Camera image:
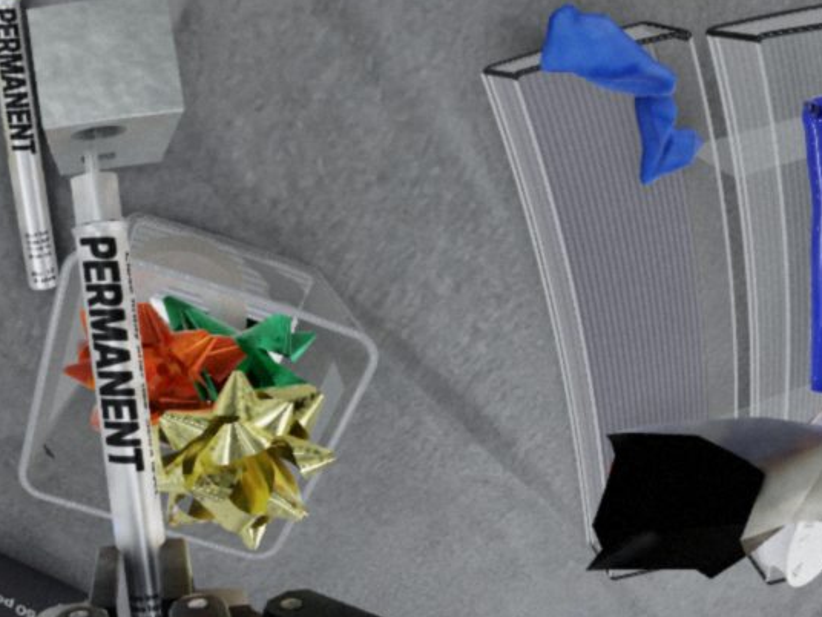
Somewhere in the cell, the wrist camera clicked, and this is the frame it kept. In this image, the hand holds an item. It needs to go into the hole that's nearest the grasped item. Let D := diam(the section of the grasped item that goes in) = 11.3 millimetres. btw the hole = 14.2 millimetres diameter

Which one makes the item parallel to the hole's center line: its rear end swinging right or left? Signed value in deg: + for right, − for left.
1.1

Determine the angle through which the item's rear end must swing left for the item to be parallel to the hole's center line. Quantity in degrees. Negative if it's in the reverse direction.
-1.1

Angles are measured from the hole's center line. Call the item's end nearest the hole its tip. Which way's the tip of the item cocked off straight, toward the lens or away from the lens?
Away

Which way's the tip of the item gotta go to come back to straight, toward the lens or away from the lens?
Toward

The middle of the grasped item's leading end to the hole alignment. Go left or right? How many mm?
Right, 2.6 mm

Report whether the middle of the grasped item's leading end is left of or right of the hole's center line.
Left

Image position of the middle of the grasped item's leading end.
(89,145)

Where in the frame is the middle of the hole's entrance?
(98,133)

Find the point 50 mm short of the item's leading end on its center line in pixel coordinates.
(114,343)

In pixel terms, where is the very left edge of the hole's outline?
(69,137)

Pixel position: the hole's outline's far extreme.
(99,139)

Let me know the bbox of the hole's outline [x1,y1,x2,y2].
[69, 125, 127, 140]

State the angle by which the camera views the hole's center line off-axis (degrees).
77.2°

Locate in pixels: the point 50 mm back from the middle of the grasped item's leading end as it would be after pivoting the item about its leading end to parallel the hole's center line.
(118,342)

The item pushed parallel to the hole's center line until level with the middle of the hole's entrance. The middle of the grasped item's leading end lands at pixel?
(88,134)

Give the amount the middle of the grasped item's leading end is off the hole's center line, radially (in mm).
2.6 mm

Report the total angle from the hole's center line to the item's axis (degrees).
3.3°
